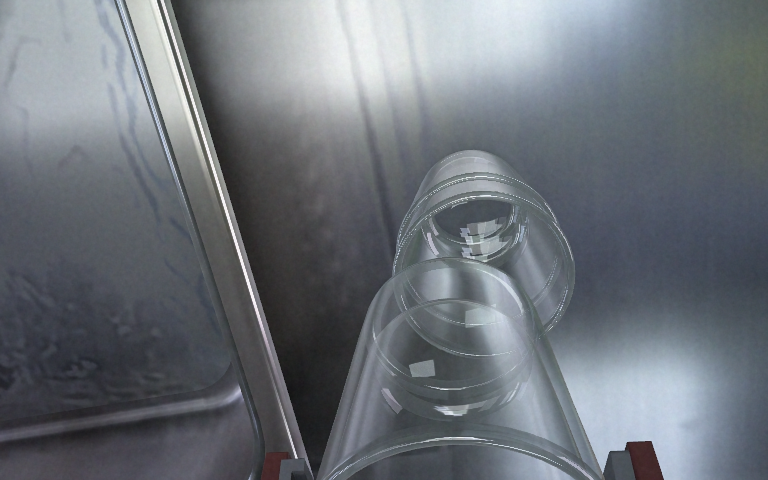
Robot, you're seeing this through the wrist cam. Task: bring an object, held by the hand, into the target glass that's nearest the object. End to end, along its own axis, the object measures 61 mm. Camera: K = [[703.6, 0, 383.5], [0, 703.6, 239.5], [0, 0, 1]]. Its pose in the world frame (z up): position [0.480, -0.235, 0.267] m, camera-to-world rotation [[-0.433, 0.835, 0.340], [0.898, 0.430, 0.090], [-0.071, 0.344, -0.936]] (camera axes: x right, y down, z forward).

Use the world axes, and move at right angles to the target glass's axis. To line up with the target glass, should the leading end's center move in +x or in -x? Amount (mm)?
-x, 1.0 mm

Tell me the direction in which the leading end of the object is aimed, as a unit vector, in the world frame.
[-0.16, -0.09, -0.98]

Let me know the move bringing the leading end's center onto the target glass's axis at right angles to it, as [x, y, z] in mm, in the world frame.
[-1.0, 10.5, 0.0]

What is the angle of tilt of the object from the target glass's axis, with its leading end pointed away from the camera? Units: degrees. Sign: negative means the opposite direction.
-10.4

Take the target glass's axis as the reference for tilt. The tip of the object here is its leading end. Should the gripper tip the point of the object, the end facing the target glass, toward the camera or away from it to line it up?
Away from it

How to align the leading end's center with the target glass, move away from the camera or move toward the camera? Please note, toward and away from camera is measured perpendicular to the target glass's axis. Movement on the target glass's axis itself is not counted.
away

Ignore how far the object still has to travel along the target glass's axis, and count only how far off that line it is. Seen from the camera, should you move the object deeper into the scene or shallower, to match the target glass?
Deeper

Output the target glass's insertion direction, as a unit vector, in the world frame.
[0.00, 0.00, -1.00]

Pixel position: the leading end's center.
(450,326)

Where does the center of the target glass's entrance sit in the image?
(483,280)

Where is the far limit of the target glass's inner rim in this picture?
(489,354)

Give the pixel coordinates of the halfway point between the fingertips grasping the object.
(456,476)

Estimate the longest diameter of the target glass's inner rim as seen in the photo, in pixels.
169 px

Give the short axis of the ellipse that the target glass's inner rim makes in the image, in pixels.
153 px

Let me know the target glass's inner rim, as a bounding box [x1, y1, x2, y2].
[399, 200, 568, 354]

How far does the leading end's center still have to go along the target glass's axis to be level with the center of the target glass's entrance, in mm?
36.4 mm

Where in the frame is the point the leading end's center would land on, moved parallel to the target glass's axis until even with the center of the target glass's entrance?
(448,267)

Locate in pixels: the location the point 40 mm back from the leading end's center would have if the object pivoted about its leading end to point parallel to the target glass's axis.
(454,426)

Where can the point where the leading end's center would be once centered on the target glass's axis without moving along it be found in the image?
(492,341)

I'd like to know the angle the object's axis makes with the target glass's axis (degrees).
10.4°
